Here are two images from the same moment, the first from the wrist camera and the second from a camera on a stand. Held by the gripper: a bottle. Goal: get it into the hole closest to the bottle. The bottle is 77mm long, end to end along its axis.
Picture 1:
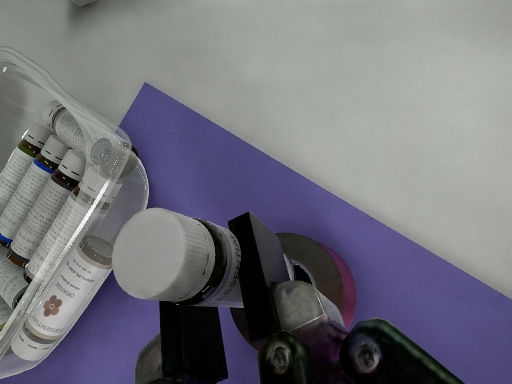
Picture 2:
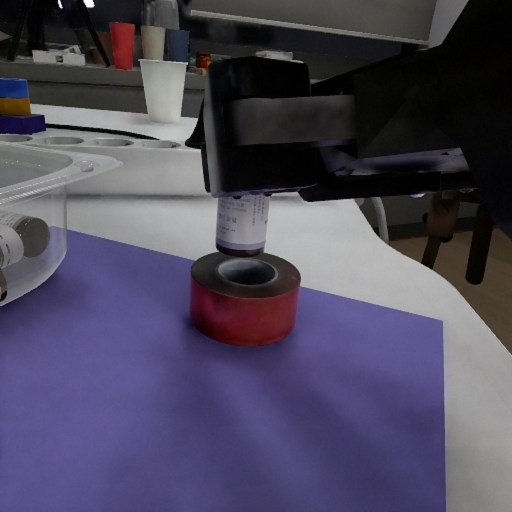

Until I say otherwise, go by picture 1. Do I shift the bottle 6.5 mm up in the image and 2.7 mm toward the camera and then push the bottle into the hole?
No. That move goes the wrong way. Swing the bottle's back end 3 degrees down in the image, pivoting on its leading end. Shift the bottle 6.5 mm down in the image and 2.7 mm toward the camera. Then push it straight in.
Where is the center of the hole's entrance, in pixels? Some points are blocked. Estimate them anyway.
(283, 294)
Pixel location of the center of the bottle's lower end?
(269, 278)
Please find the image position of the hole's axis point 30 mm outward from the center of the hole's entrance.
(252, 295)
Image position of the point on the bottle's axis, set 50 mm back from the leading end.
(205, 264)
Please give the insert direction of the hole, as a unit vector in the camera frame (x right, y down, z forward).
[0.42, 0.22, 0.88]
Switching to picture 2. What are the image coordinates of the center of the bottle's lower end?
(239, 249)
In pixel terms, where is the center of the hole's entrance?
(247, 271)
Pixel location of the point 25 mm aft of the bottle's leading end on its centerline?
(243, 197)
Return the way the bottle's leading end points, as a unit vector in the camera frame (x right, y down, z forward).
[-0.09, 0.94, 0.34]
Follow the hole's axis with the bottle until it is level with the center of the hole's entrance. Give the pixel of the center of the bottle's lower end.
(238, 265)
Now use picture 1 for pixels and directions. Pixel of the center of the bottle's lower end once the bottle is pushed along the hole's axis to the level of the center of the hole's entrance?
(276, 278)
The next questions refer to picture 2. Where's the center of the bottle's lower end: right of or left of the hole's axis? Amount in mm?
Left, 4.3 mm
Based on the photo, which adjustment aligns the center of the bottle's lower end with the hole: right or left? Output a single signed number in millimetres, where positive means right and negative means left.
4.3
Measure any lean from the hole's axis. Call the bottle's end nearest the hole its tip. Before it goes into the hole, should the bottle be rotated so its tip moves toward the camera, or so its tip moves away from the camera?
It should be rotated so its tip moves away from the camera.
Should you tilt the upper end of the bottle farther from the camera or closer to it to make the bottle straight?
closer
